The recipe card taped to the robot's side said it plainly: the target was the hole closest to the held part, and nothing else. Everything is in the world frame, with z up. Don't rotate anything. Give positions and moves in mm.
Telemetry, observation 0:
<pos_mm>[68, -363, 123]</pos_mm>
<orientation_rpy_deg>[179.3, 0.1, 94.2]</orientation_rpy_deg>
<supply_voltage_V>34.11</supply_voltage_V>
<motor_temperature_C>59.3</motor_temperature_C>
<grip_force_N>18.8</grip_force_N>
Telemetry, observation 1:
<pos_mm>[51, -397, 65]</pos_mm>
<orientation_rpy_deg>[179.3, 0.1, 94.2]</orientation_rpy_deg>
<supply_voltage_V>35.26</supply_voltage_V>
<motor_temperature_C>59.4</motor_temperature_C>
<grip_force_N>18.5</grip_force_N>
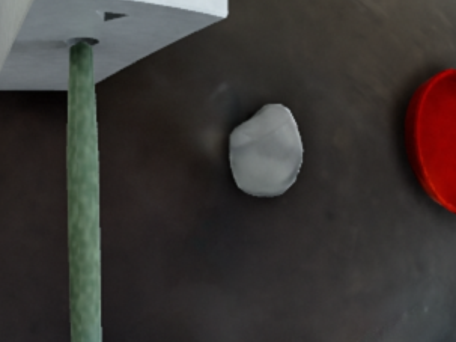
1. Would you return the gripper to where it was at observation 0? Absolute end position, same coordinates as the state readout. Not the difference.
[68, -363, 123]
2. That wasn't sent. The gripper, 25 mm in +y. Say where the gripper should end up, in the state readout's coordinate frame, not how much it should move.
[51, -372, 65]
